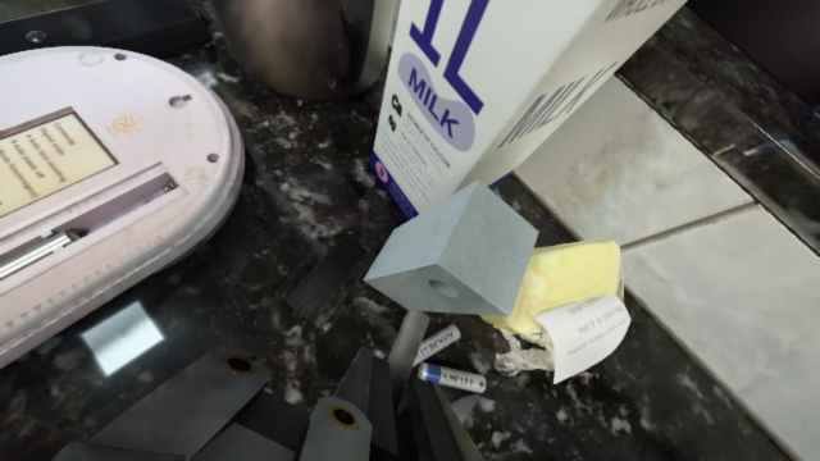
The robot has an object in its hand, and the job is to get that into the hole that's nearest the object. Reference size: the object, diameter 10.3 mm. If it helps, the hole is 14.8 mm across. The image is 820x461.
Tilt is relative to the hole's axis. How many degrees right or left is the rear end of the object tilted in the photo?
5° right.
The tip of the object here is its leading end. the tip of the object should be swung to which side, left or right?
right
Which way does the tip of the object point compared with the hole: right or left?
Left
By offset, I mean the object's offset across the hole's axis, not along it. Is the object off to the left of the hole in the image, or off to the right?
It's off to the left.
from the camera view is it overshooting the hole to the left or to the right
to the left
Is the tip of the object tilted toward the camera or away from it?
away
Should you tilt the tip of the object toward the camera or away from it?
toward
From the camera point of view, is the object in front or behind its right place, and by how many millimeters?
Behind, 7.0 mm
